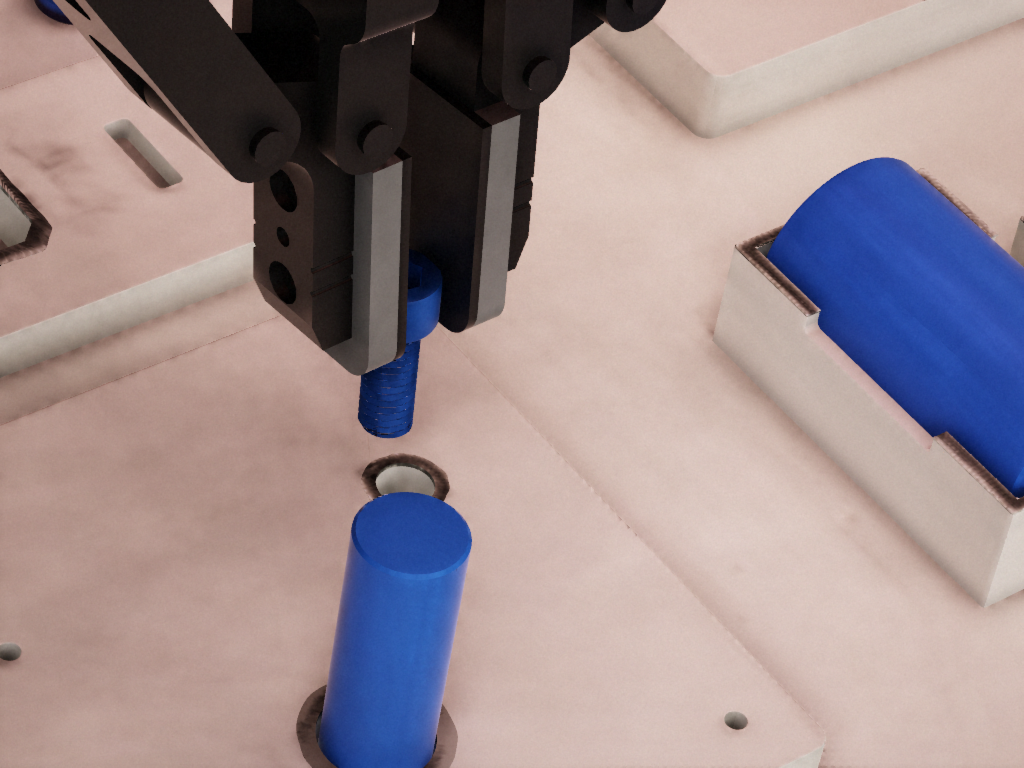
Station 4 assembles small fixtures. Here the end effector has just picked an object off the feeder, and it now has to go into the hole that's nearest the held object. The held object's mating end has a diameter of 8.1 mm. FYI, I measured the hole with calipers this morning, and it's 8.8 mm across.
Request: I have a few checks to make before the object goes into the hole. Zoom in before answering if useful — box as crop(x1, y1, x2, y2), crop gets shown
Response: crop(240, 340, 480, 580)
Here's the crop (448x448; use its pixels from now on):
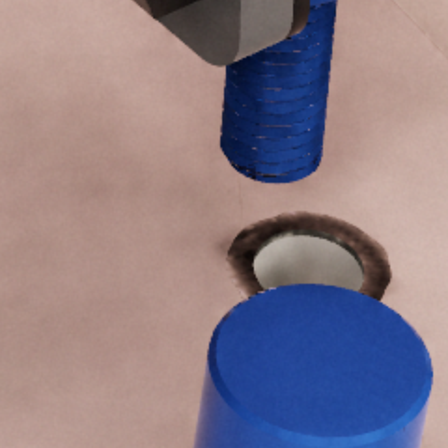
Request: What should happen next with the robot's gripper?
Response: Tilt the object's upper end 3° right and 2° to the near side, pivoting on its lower end. Shift the object 4.5 mm right and 5.6 mm to the near side. Then push it straight in.
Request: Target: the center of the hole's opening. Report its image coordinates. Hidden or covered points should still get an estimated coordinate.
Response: (309,268)
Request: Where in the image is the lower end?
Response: (270,150)
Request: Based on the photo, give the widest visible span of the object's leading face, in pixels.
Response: 103 px
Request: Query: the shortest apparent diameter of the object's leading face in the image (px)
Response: 68 px
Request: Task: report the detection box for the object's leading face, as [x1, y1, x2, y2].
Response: [219, 115, 322, 184]
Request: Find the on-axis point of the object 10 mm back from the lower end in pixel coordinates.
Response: (279,54)
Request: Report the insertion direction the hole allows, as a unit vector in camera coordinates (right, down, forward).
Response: [-0.14, 0.72, 0.68]
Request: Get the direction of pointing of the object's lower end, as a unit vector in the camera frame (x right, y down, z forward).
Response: [-0.09, 0.75, 0.65]
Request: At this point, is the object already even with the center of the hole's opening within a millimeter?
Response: No
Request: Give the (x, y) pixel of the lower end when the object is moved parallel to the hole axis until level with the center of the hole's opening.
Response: (261,210)
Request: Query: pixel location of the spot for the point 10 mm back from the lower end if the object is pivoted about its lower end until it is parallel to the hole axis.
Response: (285,59)
